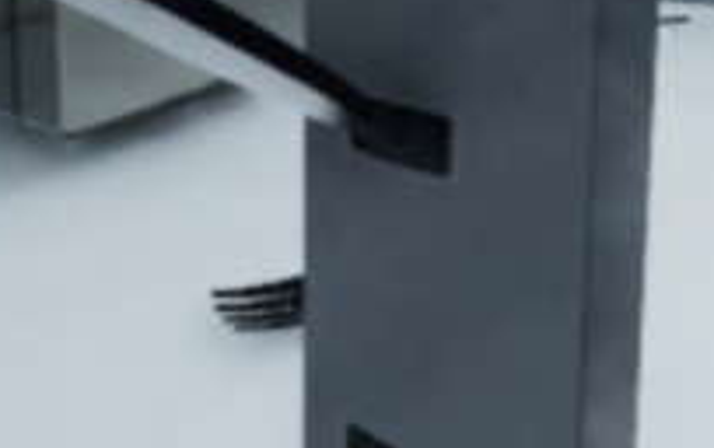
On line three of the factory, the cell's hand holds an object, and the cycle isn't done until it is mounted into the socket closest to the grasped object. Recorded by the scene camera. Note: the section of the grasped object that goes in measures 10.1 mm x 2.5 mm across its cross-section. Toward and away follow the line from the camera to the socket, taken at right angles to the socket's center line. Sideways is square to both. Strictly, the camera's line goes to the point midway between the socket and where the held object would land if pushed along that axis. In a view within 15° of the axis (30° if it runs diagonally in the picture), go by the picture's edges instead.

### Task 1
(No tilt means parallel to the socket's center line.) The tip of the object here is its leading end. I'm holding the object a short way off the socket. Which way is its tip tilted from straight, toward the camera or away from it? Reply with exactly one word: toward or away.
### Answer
away
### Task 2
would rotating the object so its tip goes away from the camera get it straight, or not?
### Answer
no
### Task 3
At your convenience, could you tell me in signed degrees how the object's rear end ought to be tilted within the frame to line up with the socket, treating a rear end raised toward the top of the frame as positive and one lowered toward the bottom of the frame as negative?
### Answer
-22°
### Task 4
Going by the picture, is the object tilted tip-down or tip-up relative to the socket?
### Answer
tip-down
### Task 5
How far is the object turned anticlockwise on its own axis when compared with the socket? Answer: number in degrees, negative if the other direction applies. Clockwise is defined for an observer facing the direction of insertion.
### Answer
3
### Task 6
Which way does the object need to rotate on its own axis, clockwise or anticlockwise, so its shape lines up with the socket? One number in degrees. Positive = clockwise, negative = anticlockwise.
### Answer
3
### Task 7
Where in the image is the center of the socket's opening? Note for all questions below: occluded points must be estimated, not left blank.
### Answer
[397, 135]
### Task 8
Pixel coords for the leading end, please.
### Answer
[390, 137]
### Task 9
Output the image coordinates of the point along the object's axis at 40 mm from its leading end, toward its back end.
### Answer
[164, 16]
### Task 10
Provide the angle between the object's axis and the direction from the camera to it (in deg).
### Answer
29°
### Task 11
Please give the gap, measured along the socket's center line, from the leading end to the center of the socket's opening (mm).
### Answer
2 mm
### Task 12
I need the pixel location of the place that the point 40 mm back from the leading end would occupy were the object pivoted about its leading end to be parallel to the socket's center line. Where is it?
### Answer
[71, 294]
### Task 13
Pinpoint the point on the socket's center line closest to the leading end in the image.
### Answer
[389, 139]
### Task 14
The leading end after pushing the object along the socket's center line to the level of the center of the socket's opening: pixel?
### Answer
[398, 133]
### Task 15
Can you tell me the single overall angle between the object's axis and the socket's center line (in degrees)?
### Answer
31°
